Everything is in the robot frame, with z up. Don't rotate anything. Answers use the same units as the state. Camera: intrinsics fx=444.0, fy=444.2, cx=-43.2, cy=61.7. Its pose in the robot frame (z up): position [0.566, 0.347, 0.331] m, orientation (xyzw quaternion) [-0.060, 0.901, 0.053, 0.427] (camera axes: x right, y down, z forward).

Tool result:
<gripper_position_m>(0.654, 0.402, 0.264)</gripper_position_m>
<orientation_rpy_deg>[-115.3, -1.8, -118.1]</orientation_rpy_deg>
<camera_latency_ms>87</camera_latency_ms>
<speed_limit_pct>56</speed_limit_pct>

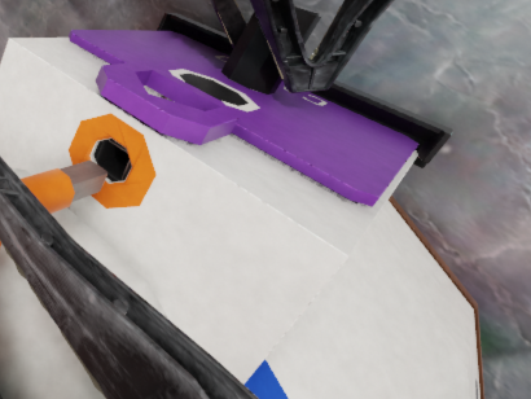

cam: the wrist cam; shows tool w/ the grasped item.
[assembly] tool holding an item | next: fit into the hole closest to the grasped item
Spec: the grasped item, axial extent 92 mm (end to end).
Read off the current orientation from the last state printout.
[-115.3, -1.8, -118.1]
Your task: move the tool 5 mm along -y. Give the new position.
(0.654, 0.397, 0.264)
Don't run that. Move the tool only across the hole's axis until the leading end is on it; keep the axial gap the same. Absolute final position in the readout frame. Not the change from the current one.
(0.654, 0.398, 0.264)
